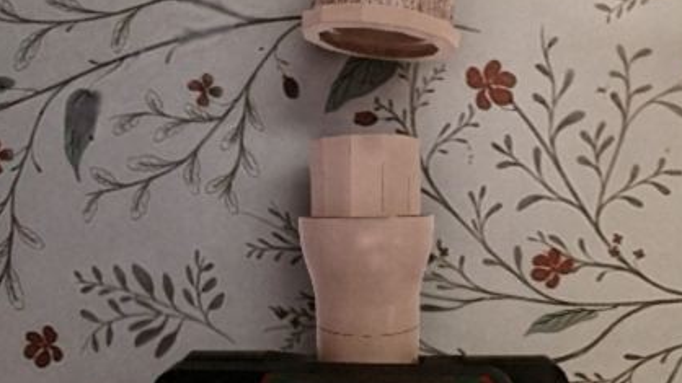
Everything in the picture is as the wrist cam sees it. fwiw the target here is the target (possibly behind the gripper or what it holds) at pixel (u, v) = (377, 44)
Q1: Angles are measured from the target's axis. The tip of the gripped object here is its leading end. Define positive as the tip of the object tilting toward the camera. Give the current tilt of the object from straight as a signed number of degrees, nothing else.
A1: -7
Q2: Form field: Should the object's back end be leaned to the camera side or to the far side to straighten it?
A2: The back end should be leaned 7° to the far side.
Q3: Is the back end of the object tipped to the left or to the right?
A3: right
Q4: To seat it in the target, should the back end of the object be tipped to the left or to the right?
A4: left
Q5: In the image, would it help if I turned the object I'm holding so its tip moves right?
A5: Yes
